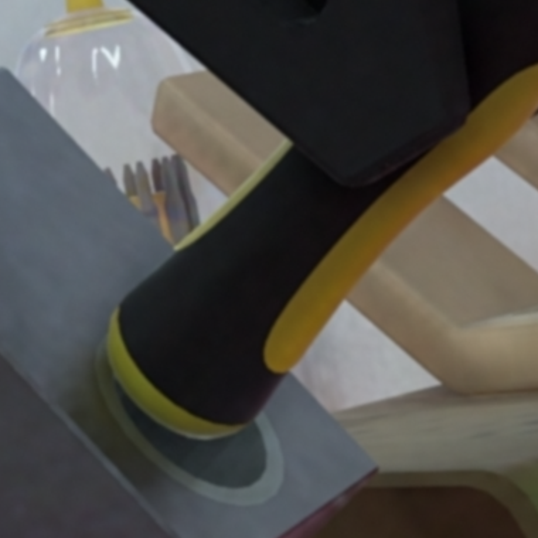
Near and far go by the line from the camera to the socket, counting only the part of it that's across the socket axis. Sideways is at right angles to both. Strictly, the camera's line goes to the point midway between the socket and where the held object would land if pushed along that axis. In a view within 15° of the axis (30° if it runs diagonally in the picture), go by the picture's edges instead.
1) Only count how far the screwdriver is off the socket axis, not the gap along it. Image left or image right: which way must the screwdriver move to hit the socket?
Image right
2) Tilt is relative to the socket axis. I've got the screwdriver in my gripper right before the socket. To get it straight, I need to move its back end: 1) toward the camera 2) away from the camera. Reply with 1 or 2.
2
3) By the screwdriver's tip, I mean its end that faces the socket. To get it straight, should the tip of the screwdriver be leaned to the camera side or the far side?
Lean it 3.3° to the camera side.
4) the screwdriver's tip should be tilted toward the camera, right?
yes
